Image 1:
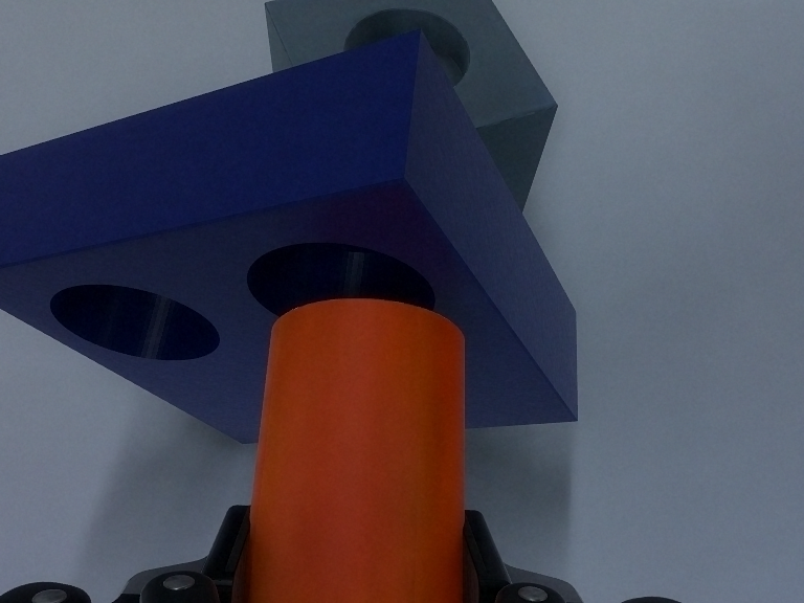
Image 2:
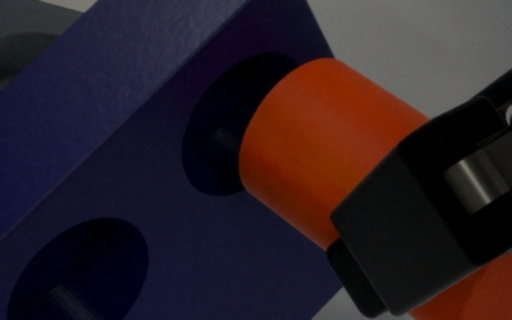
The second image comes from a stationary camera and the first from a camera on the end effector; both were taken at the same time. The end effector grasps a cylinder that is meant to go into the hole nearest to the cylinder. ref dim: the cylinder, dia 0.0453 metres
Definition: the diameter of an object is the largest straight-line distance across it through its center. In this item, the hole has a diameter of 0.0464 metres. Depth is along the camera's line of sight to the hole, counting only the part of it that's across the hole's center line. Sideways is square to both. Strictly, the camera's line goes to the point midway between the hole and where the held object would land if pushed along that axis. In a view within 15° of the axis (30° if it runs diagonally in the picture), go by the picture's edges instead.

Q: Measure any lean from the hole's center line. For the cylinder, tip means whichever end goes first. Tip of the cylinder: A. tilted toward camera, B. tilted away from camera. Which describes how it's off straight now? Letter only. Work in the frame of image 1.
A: A

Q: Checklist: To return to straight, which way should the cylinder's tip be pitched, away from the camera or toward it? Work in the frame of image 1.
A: The tip should be pitched 3° away from the camera.

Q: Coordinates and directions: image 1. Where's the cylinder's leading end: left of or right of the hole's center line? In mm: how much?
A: right, 8 mm

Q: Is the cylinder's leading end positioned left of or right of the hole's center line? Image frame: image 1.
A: right

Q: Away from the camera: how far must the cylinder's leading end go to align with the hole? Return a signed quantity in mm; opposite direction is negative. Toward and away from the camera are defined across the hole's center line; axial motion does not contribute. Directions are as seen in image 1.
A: 3

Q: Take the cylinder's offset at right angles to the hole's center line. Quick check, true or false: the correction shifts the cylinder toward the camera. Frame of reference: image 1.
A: False

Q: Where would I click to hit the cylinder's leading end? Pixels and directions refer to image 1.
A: (368, 339)

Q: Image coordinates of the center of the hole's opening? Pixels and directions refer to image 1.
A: (341, 294)

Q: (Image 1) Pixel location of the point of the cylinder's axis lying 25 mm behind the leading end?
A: (362, 443)

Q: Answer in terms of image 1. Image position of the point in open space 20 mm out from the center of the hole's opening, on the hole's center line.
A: (330, 368)

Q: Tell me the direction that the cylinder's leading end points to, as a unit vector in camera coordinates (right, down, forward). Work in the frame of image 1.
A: [0.04, -0.90, 0.43]

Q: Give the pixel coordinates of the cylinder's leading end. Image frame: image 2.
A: (297, 128)

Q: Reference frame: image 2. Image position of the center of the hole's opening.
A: (247, 125)

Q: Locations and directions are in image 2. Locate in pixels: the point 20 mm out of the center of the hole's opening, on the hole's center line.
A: (292, 159)

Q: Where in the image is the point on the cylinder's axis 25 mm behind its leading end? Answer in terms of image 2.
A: (360, 173)

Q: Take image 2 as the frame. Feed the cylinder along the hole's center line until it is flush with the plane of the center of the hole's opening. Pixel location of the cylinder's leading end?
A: (269, 108)

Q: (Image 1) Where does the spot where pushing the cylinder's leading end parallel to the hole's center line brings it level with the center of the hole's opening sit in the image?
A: (374, 292)
